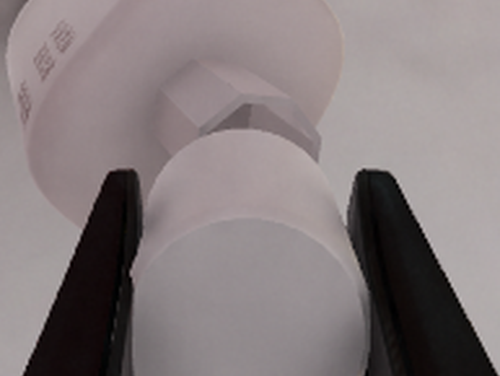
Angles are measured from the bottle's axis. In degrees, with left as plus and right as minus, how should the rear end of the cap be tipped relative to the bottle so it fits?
-15°

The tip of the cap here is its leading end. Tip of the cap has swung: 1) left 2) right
2

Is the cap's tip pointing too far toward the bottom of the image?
Yes

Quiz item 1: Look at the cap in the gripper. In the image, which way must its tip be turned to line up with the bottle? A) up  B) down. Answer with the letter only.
A

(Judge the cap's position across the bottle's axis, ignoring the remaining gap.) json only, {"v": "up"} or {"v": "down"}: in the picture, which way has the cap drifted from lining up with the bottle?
{"v": "down"}

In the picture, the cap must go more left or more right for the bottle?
More right

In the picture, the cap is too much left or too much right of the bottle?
Too much left

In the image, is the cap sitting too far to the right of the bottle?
No
